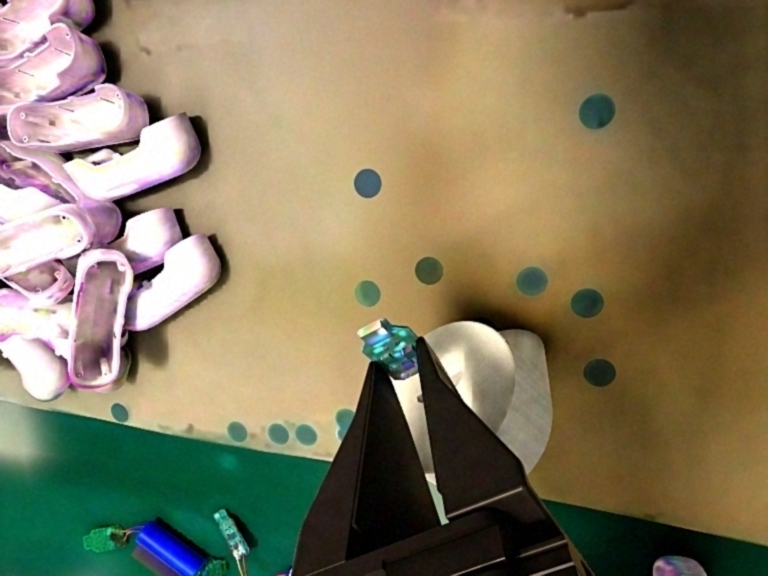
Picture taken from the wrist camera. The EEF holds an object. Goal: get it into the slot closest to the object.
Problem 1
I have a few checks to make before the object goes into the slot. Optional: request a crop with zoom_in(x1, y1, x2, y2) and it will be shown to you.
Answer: zoom_in(300, 250, 500, 450)
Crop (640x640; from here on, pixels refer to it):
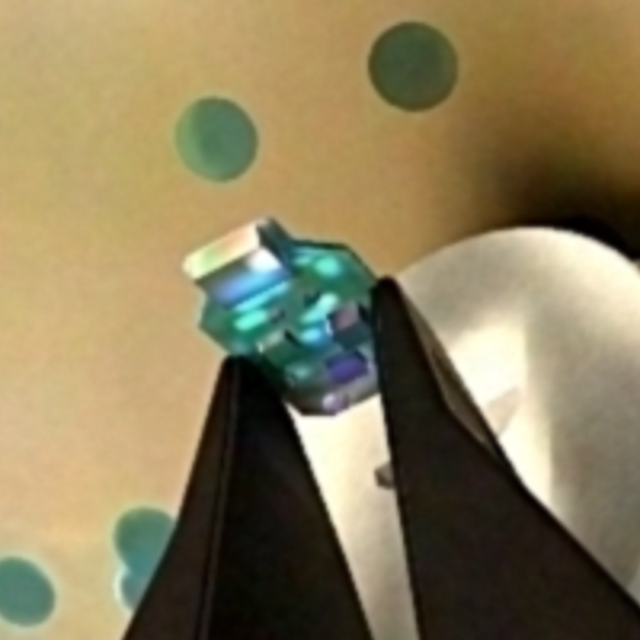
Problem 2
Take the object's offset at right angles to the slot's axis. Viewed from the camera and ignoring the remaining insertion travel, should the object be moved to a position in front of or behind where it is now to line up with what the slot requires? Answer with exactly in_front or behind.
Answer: behind
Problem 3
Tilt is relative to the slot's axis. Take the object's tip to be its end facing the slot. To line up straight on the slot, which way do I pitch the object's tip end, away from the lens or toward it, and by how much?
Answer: Toward the lens, 12°
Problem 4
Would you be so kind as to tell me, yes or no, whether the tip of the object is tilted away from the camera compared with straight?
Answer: Yes
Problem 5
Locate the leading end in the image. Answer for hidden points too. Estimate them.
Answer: (380, 392)
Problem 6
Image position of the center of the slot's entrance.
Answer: (449, 449)
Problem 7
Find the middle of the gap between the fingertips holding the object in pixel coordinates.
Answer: (335, 347)
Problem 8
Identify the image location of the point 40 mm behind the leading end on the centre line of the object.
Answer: (224, 243)
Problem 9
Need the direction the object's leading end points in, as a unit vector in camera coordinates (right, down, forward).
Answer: [0.49, 0.54, 0.69]
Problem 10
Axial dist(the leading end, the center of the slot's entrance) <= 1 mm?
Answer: no
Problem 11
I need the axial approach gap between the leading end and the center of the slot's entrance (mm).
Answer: 19.9 mm
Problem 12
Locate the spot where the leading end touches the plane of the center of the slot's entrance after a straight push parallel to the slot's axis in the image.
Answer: (467, 458)
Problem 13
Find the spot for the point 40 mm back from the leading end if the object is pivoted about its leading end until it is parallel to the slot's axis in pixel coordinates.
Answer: (172, 237)
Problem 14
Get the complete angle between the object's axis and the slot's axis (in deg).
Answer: 12°
